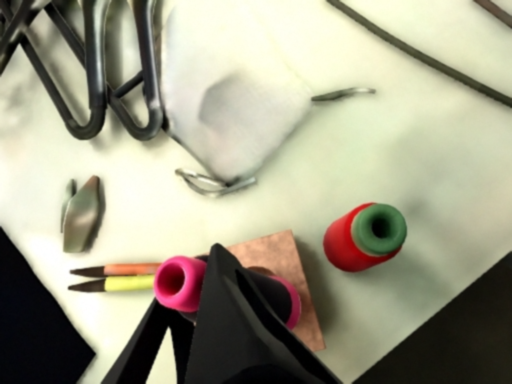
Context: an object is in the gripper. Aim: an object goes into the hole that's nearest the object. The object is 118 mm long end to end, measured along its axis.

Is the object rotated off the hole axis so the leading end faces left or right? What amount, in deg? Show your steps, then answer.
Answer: Leading end at (272, 307)
50 mm back along its center line: (240, 300)
If it were straight, that would be at (265, 316)
The difference has a component of 25.6 px left
At about 1.84 px/mm, that's 25.6 / 1.84 = 13.9 mm
Its rear end leans asin(13.9 / 50) = 16° that way, so its leading end points right
=> right, 16°
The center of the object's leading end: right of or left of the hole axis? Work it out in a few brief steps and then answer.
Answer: Leading end at (272, 307), hole at (255, 294)
Gap along the axis ≈ 13.1 mm
Pushed straight in, it lands at (273, 305)
Its miss has a component of 18.7 px right
Scale that way ≈ 1.39 px/mm
Offset = 18.7 / 1.39 = 13.5 mm
=> right
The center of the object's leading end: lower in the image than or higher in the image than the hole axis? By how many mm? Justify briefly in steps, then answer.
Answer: Leading end at (272, 307), hole at (255, 294)
Gap along the axis ≈ 13.1 mm
Pushed straight in, it lands at (273, 305)
Its miss has a component of 10.2 px down in the image
Scale that way ≈ 1.46 px/mm
Offset = 10.2 / 1.46 = 7.0 mm
=> lower, 7.0 mm
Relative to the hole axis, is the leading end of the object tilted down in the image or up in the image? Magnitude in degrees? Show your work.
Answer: Leading end at (272, 307)
50 mm back along its center line: (240, 300)
If it were straight, that would be at (265, 316)
The difference has a component of 15.1 px up in the image
At about 1.96 px/mm, that's 15.1 / 1.96 = 7.7 mm
Its rear end leans asin(7.7 / 50) = 9° that way, so its leading end points down in the image
=> down, 9°
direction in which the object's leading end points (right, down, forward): [0.39, 0.37, 0.84]
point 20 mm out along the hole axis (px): (251, 296)
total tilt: 19°
